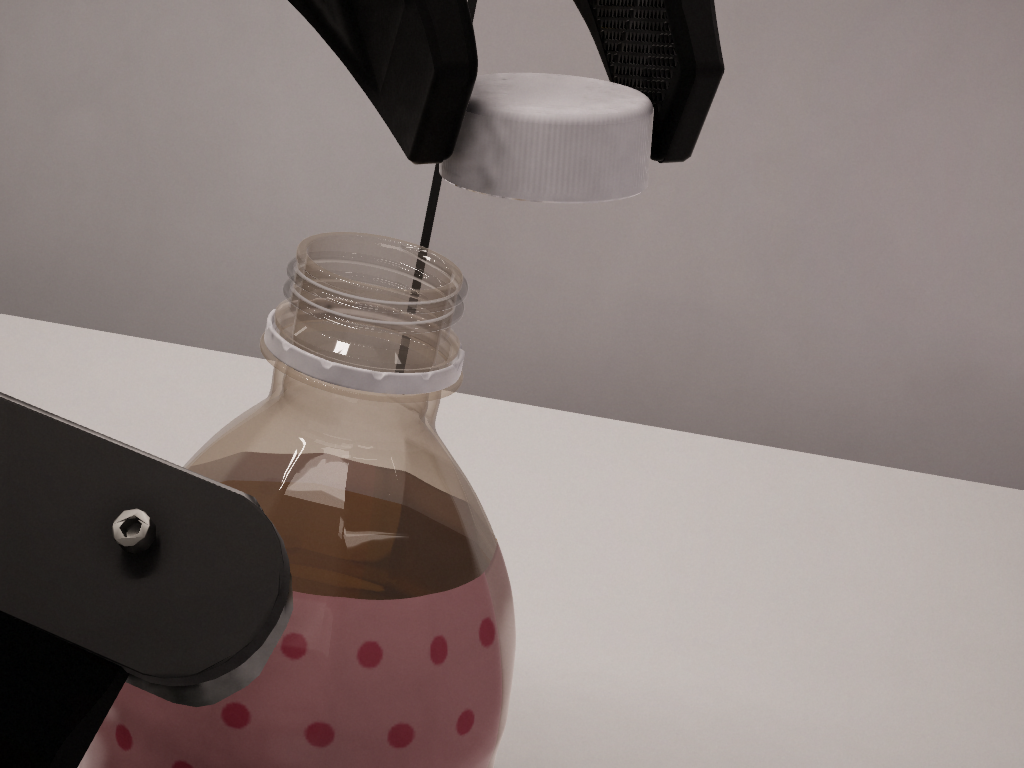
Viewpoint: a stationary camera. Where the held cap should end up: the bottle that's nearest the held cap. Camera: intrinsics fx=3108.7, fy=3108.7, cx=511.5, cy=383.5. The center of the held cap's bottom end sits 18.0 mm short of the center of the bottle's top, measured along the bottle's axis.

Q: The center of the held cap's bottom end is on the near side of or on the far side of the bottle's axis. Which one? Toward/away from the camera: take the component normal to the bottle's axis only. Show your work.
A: Lower end at x=543, y=179, bottle at x=381, y=260
Gap along the axis ≈ 18.0 mm
Pushed straight on, it lands at x=519, y=295
Its miss has a component of 6.6 px to the near side
Scale that way ≈ 2.18 px/mm
Offset = 6.6 / 2.18 = 3.0 mm
Final answer: Near side
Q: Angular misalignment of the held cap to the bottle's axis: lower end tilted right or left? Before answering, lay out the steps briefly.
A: Lower end at x=543, y=179
10 mm back along its center line: x=548, y=110
If it were straight, that would be at x=557, y=113
The difference has a component of 9.5 px left
At about 6.99 px/mm, that's 9.5 / 6.99 = 1.4 mm
Its tail end leans asin(1.4 / 10) = 8° that way, so its lower end points right
Final answer: Right
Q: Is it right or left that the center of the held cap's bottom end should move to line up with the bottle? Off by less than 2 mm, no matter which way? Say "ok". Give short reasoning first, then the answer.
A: Lower end at x=543, y=179, bottle at x=381, y=260
Gap along the axis ≈ 18.0 mm
Pushed straight on, it lands at x=519, y=295
Its miss has a component of 141.4 px right
Scale that way ≈ 6.83 px/mm
Offset = 141.4 / 6.83 = 20.7 mm
Final answer: Left
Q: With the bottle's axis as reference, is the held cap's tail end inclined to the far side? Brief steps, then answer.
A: If it were straight, the held cap would be seen about 74° from end-on
It's seen about 77° from end-on
Its tail end leans 77 - 74 = 3° to the far side, so its lower end points to the near side
Final answer: Yes
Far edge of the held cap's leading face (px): x=546, y=156
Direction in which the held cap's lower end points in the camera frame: [-0.06, 0.96, 0.29]
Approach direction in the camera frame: [-0.19, 0.92, 0.35]
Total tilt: 9°
